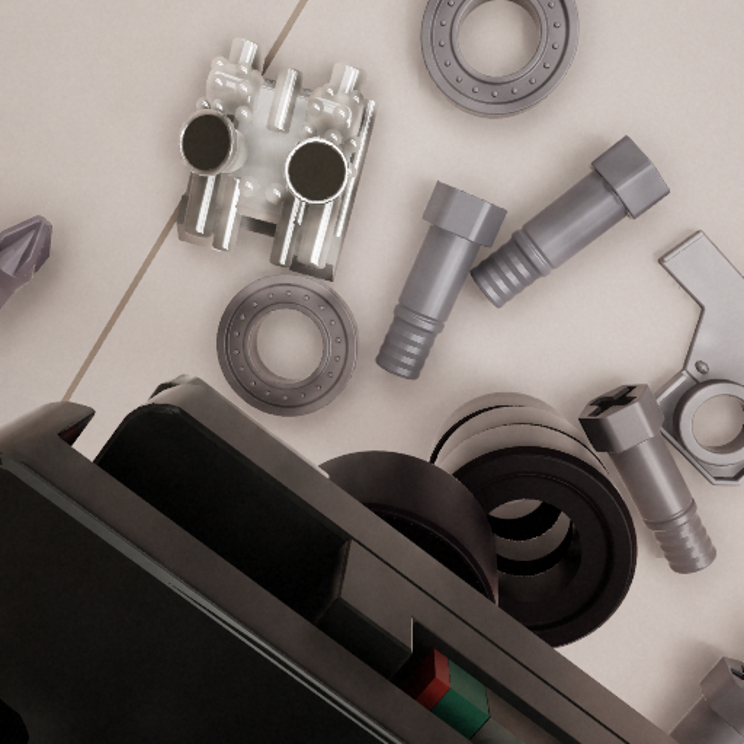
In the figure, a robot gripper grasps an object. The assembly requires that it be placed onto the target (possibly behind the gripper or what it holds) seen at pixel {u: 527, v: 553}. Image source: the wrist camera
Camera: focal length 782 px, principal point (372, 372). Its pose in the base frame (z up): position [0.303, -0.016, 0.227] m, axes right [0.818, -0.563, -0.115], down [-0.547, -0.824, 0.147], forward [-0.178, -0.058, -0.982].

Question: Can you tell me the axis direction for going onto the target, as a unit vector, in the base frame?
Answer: [0.00, 0.00, -1.00]

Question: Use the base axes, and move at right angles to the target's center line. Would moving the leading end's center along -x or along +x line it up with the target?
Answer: +x

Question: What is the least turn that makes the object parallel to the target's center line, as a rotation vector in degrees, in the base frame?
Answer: [-8, 8, 0]

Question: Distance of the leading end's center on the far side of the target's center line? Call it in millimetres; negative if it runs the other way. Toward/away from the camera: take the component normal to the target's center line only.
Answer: -2.3

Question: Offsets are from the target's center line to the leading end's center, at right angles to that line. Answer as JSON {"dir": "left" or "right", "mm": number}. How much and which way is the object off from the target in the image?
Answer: {"dir": "left", "mm": 29.2}

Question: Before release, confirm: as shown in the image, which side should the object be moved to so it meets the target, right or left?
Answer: Right

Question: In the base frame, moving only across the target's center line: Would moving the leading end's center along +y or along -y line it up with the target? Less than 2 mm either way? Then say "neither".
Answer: -y

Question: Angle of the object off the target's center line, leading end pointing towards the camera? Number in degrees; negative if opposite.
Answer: 11

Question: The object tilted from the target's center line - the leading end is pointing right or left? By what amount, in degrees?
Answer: 1° right

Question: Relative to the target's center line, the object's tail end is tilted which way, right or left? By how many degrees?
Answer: 1° left
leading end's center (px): (383, 547)
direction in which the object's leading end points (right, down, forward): [0.14, -0.33, 0.93]
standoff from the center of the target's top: 6.6 mm
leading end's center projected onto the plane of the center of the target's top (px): (386, 536)
